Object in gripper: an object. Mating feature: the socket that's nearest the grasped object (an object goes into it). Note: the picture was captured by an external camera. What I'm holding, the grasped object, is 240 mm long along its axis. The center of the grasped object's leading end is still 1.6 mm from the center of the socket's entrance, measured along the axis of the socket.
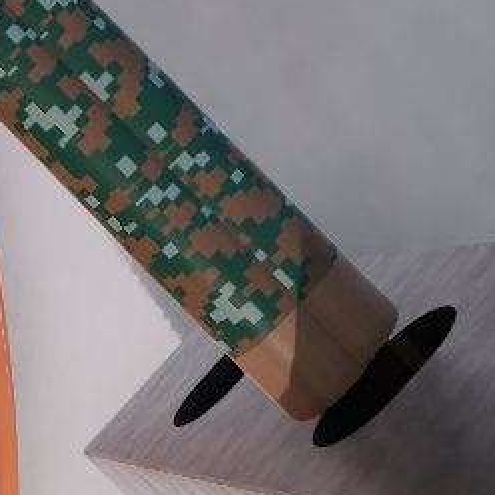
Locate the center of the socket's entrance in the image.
(383, 376)
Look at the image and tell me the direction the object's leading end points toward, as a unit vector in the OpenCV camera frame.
[0.71, 0.66, 0.25]
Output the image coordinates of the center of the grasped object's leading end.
(349, 369)
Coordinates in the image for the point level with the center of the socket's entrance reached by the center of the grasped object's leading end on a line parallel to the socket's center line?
(361, 381)
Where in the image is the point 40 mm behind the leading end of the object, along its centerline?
(26, 39)
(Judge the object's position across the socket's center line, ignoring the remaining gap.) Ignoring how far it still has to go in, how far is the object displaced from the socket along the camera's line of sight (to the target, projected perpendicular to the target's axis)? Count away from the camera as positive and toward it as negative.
+4 mm
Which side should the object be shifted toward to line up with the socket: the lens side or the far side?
the lens side
